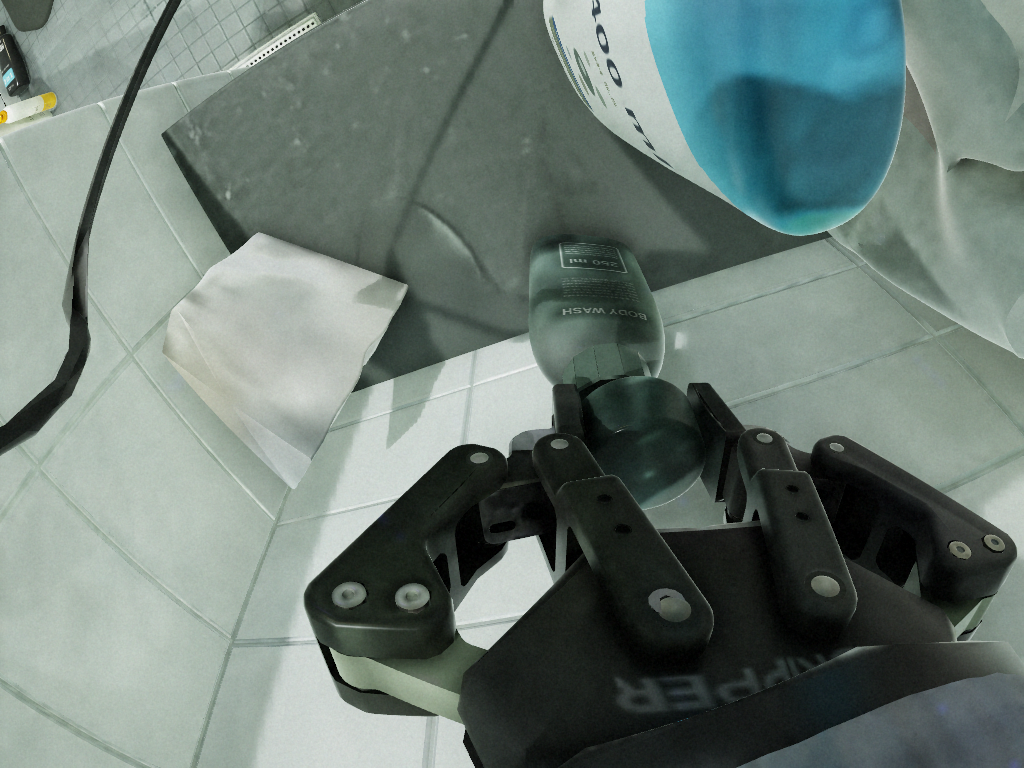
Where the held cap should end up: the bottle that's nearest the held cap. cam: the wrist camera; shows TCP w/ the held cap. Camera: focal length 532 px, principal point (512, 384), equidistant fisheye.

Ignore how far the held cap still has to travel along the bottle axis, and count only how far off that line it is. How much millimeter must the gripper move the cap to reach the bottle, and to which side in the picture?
6.1 mm to the left
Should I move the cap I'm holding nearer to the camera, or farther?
I should move it farther.
